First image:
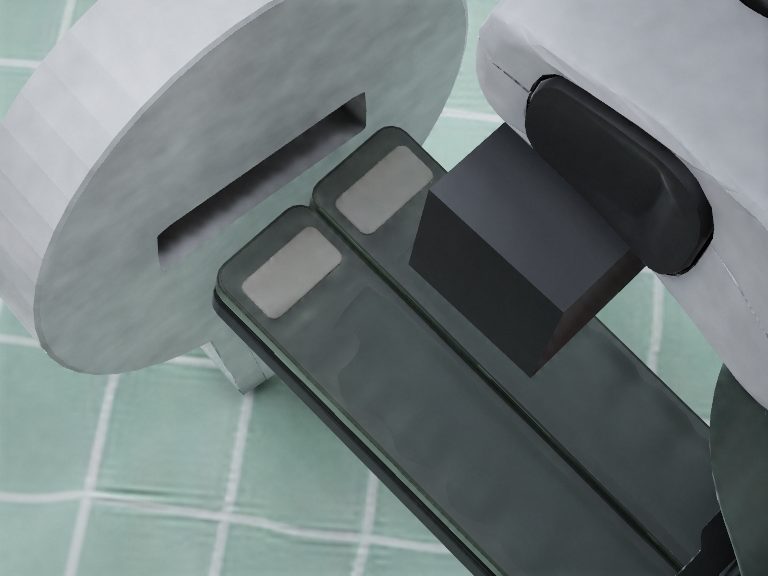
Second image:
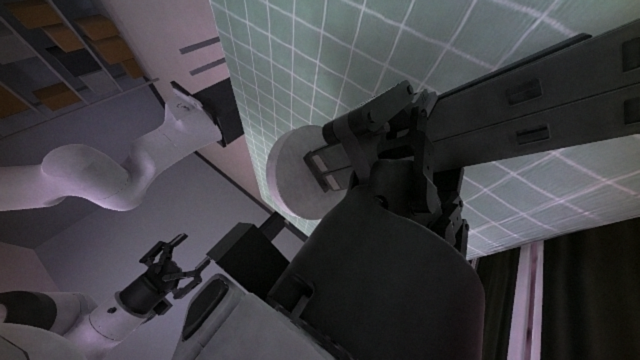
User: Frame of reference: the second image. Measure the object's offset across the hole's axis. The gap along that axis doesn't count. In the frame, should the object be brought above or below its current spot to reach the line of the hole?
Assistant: Below
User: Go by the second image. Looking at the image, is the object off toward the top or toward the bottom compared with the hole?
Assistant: It's off toward the top of the image.
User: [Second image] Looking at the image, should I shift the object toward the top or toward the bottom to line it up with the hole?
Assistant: Shift it toward the bottom of the image.
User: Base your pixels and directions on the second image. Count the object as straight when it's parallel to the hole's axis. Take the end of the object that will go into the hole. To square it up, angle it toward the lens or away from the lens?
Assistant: Away from the lens
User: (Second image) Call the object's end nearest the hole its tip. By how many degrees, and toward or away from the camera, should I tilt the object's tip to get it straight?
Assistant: 5 degrees, away from the camera.
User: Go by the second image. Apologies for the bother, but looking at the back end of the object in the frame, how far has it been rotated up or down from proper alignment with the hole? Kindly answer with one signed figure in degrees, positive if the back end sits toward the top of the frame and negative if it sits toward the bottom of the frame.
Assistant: +11°
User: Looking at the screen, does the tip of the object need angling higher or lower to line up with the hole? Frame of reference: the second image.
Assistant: Higher
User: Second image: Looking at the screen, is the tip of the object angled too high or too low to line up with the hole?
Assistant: Too low
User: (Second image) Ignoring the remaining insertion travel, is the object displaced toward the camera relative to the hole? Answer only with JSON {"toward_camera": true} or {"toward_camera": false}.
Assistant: {"toward_camera": true}
